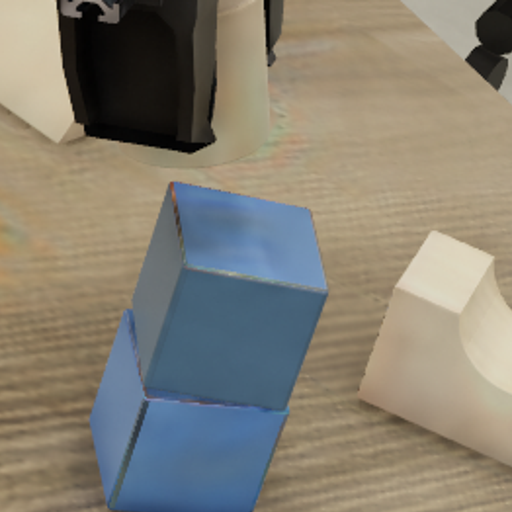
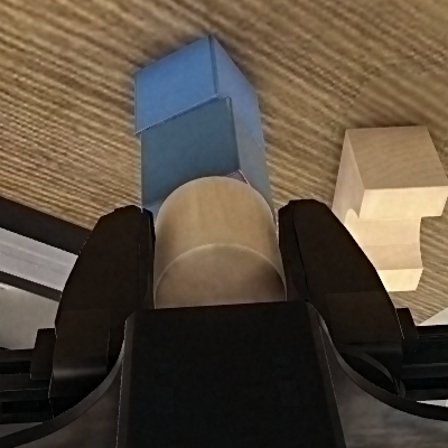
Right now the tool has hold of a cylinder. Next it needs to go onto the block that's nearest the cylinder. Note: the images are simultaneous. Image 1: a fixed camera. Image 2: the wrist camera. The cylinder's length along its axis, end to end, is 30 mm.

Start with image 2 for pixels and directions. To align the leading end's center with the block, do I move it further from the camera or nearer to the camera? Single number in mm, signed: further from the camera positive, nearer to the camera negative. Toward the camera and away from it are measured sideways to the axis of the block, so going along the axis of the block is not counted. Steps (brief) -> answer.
Image 2: leading end at [214, 227], block at [212, 219]
Image 1: leading end at [193, 135], block at [248, 234]
Let g be the gap along the axis, d the offset away from image 2's camera, and s the offset to the right in image 2
s ≈ 0.5 mm
In image 2 it looks 1.9 mm out along the axis: 0.78 g + 0.62 d = 1.9
In image 1 it looks -16.1 mm across the axis (right is positive): 0.99 d + 0.1 s = -16.1
Solving: g = 15.4 mm, d = -16.3 mm
=> 16.3
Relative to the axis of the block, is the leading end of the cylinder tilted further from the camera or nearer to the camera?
Further
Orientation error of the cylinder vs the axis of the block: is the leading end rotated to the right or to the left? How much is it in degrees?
0°
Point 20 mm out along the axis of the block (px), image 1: [278, 148]
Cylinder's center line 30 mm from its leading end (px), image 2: [220, 301]
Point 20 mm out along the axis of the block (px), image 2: [217, 280]
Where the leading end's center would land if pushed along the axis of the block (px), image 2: [210, 181]
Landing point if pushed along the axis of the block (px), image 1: [171, 201]
